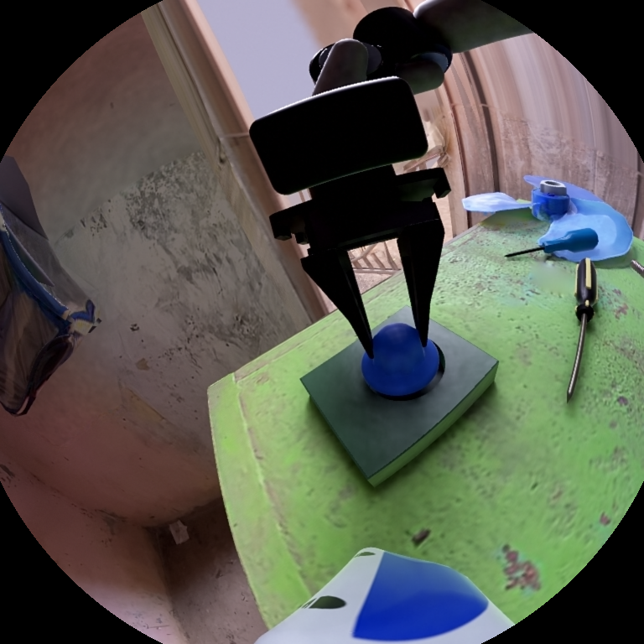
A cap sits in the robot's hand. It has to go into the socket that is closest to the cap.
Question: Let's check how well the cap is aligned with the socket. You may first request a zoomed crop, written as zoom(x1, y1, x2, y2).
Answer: zoom(330, 280, 500, 450)
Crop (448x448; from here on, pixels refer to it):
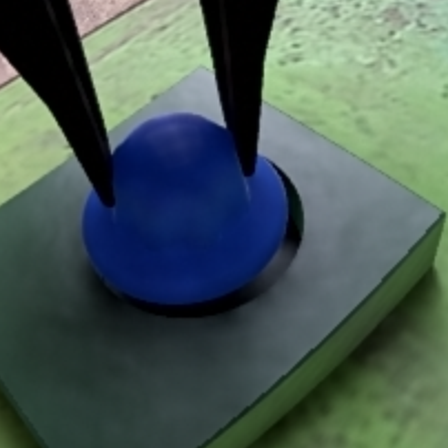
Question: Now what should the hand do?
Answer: Move the cap 3 mm right. Then slide it straight in.
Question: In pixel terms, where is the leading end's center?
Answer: (184, 215)
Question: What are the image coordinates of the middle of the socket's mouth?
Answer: (195, 222)
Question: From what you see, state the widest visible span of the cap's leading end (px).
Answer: 206
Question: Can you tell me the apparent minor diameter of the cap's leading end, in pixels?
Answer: 159
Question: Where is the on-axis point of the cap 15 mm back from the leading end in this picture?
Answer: (177, 178)
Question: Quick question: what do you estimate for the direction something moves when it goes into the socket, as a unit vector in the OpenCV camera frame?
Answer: [0.35, 0.73, 0.58]
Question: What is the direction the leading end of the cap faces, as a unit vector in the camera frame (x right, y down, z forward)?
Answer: [0.33, 0.74, 0.59]
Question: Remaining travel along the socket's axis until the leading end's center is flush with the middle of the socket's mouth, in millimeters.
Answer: 3 mm
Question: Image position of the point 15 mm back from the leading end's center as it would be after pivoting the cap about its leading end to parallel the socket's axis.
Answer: (176, 179)
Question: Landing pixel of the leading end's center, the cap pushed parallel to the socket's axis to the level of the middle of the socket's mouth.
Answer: (185, 223)
